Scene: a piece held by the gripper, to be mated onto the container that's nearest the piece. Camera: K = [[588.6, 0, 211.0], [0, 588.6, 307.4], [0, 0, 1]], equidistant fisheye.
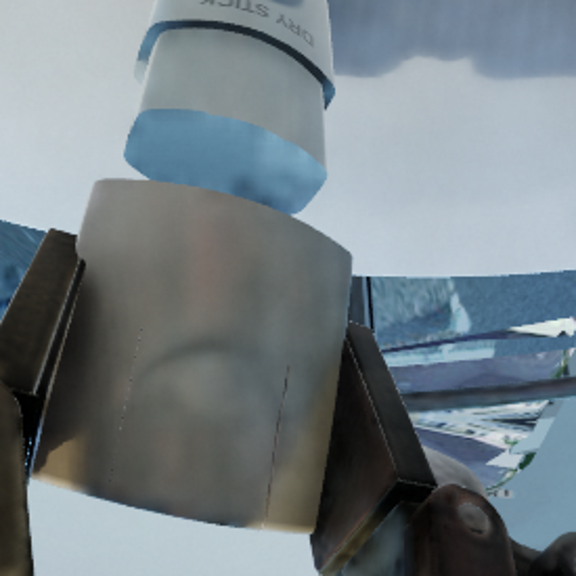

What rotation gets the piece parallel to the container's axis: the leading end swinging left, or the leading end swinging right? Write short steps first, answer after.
Leading end at [217, 235]
30 mm back along its center line: [182, 412]
If it were straight, that would be at [198, 405]
The difference has a component of 16.5 px left
At about 6.79 px/mm, that's 16.5 / 6.79 = 2.4 mm
Its tail end leans asin(2.4 / 30) = 5° that way, so its leading end points right
=> left
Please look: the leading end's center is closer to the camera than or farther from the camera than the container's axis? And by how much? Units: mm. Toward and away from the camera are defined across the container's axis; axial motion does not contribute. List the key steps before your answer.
Leading end at [217, 235], container at [225, 166]
Gap along the axis ≈ 20.9 mm
Pushed straight on, it lands at [227, 148]
Its miss has a component of 18.0 px closer to the camera
Scale that way ≈ 3.61 px/mm
Offset = 18.0 / 3.61 = 5.0 mm
=> 5.0 mm closer
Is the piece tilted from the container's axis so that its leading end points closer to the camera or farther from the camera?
closer
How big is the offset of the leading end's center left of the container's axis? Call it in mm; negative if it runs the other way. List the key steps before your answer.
Leading end at [217, 235], container at [225, 166]
Gap along the axis ≈ 20.9 mm
Pushed straight on, it lands at [227, 148]
Its miss has a component of 0.3 px right
Scale that way ≈ 5.21 px/mm
Offset = 0.3 / 5.21 = 0.1 mm
=> -0.1
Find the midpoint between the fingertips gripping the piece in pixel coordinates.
[198, 324]
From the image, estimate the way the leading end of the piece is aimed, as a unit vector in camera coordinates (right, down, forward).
[0.18, -0.93, 0.32]
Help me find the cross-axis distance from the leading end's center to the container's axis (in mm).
5.0
